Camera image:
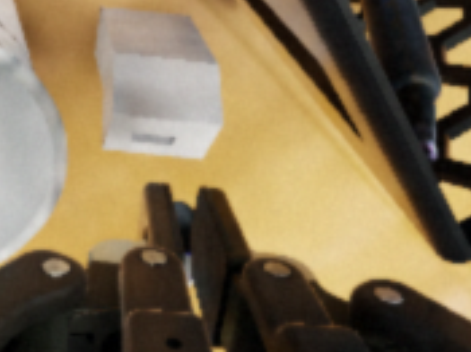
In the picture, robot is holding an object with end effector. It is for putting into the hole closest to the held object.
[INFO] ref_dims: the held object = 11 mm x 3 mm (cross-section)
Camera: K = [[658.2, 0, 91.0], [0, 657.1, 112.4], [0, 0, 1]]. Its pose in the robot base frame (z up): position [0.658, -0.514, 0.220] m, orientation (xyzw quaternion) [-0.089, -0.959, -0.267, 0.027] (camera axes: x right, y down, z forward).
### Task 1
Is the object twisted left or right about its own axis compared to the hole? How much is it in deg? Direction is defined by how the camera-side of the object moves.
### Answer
Unclear from this view: probably between 20° left and 11° right. A closer look or another angle would help.
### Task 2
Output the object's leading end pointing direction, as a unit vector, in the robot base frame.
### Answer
[-0.26, -0.37, -0.89]
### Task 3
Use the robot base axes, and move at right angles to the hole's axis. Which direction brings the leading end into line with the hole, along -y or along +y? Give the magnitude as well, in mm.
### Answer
+y, 9.2 mm
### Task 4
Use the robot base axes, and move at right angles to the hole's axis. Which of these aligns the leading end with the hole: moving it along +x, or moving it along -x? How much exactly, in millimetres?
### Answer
+x, 6.4 mm
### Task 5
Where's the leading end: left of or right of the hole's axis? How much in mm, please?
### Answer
Right, 6.6 mm
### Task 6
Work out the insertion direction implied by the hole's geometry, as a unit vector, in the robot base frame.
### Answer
[-0.20, -0.44, -0.88]
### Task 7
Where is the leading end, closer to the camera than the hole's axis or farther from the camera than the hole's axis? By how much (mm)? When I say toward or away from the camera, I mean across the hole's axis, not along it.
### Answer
Closer, 10.8 mm
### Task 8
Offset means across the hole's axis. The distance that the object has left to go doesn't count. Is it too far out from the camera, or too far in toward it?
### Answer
Too far in toward the camera, 10.8 mm.
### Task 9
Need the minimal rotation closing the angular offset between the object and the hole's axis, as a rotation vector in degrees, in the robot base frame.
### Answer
[-4, -3, 2]
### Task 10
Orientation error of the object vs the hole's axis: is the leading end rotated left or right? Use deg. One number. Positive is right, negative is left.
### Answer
4
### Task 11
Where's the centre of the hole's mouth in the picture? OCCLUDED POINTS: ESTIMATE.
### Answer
[152, 139]
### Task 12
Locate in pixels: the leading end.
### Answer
[176, 202]
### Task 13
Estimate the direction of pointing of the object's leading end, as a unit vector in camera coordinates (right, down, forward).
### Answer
[0.11, -0.81, 0.58]
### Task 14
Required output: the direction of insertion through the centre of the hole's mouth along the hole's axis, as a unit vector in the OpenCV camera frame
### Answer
[0.04, -0.85, 0.53]
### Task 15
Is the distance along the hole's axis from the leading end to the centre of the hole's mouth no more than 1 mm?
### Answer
No
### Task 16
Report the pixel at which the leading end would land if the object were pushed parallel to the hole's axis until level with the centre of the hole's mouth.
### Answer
[174, 120]
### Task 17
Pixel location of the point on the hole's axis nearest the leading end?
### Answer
[153, 218]
